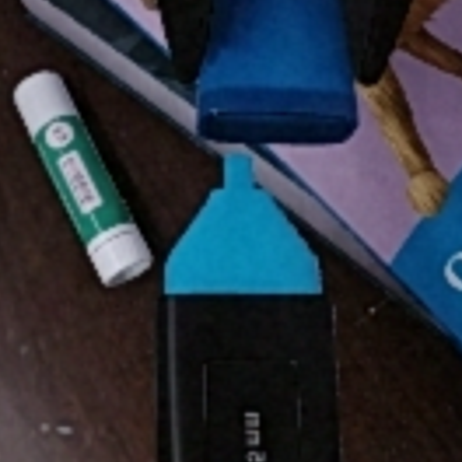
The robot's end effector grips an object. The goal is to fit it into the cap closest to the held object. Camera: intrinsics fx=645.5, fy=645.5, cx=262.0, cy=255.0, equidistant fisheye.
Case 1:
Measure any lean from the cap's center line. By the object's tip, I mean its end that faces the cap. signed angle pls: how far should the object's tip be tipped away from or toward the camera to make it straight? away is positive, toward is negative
-5°
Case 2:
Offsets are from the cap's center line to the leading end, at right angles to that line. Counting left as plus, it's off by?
6.7 mm
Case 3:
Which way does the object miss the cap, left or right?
left
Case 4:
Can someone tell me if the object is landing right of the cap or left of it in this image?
It's landing left of it.
